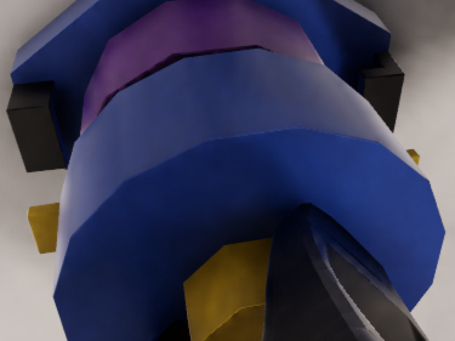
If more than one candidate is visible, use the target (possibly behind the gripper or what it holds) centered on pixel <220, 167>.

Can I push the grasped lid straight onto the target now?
Not yet. Swing the grasped lid's back end 3° to the left and 3° away from the viewer, pivoting on its leading end. Move the grasped lid 3 mm toward the viewer. Then slide it straight on.
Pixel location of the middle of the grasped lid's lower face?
(228, 195)
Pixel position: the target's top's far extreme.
(238, 255)
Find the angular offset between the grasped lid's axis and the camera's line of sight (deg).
42°
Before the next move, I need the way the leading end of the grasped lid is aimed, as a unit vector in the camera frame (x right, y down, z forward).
[-0.15, -0.55, 0.82]
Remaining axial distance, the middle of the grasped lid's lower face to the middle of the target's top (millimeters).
6 mm
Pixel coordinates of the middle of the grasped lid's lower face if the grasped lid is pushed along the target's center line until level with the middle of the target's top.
(224, 176)
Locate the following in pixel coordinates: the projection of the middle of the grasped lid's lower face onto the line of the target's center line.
(224, 187)
